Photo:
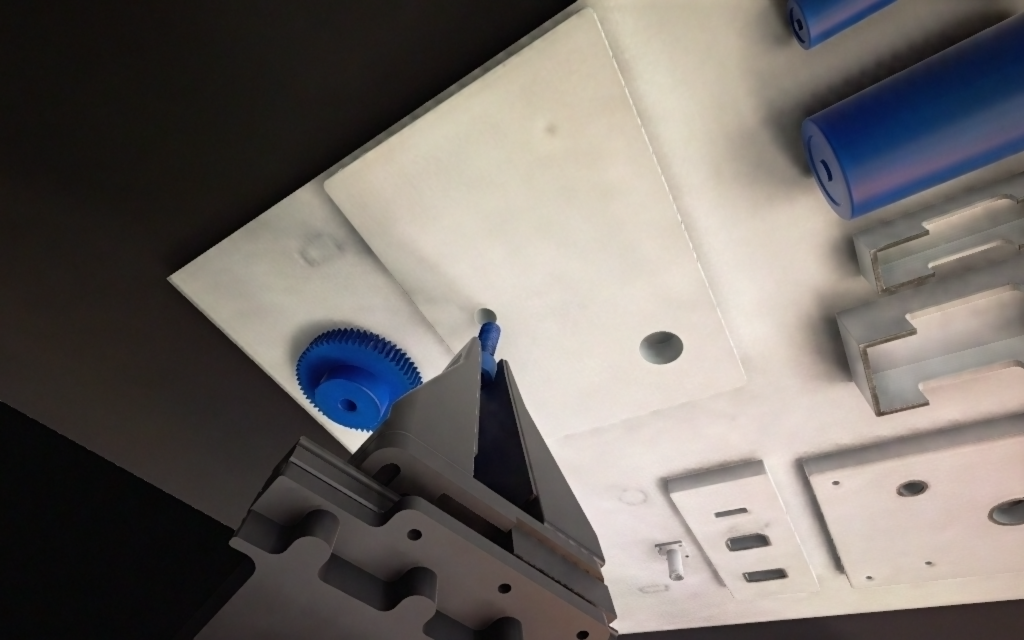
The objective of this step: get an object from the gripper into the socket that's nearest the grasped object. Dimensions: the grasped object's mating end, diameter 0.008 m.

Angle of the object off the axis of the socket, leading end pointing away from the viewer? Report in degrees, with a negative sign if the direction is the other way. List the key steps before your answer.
If it were straight, the object would be seen about 38° from end-on
It's seen about 39° from end-on
Its back end leans 39 - 38 = 1° away from the viewer, so its leading end points toward the viewer
=> -1

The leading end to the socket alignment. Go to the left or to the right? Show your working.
Leading end at [490, 329], socket at [485, 317]
Gap along the axis ≈ 7.4 mm
Pushed straight in, it lands at [494, 319]
Its miss has a component of 8.8 px to the right
Scale that way ≈ 2.45 px/mm
Offset = 8.8 / 2.45 = 3.6 mm
=> Left

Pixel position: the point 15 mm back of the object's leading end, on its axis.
[483, 354]

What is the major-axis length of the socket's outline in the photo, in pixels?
22 px

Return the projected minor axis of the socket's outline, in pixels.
18 px

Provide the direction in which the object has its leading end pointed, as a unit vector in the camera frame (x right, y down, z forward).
[0.16, -0.59, 0.79]

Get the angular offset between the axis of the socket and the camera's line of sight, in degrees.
37 degrees

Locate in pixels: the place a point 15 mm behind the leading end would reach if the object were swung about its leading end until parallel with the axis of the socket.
[483, 353]
